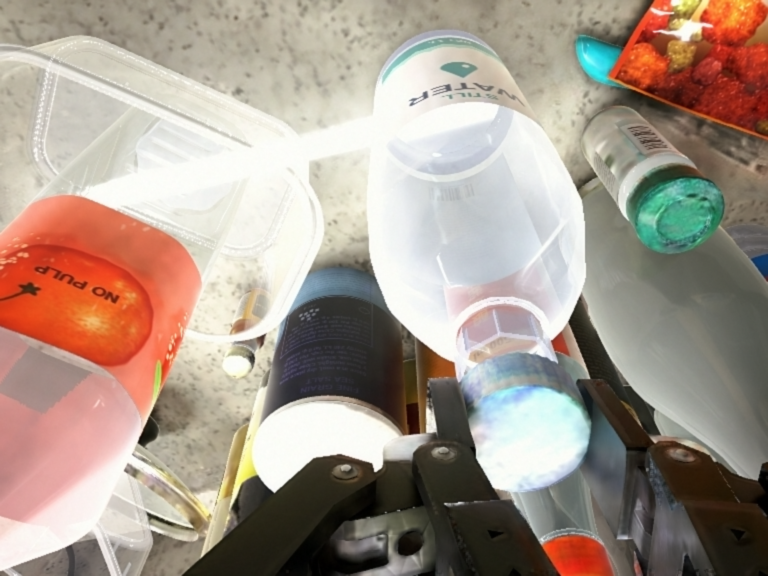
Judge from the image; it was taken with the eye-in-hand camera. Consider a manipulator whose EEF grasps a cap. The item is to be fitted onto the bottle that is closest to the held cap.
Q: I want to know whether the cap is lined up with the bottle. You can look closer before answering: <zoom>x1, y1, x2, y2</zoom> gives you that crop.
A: <zoom>370, 300, 600, 530</zoom>
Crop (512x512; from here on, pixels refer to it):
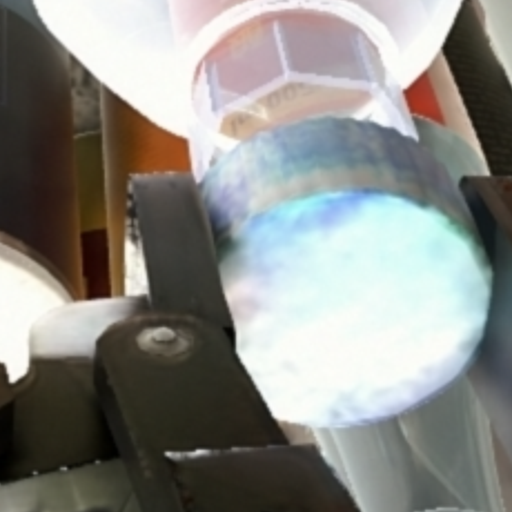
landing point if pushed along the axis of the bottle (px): [302, 158]
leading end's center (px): [321, 236]
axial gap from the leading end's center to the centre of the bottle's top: 14 mm
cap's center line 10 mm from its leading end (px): [336, 291]
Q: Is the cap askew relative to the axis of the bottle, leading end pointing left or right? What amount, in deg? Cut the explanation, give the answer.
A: 1° left
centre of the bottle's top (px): [305, 158]
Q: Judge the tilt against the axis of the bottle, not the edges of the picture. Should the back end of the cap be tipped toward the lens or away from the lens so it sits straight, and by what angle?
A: Away from the lens, 7°
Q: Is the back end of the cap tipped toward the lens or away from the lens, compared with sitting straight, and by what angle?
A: Toward the lens, 7°
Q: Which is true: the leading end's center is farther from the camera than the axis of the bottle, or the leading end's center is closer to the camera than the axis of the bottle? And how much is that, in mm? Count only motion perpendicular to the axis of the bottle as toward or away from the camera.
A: 0 mm
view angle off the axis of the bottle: 42°
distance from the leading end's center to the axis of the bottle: 0 mm
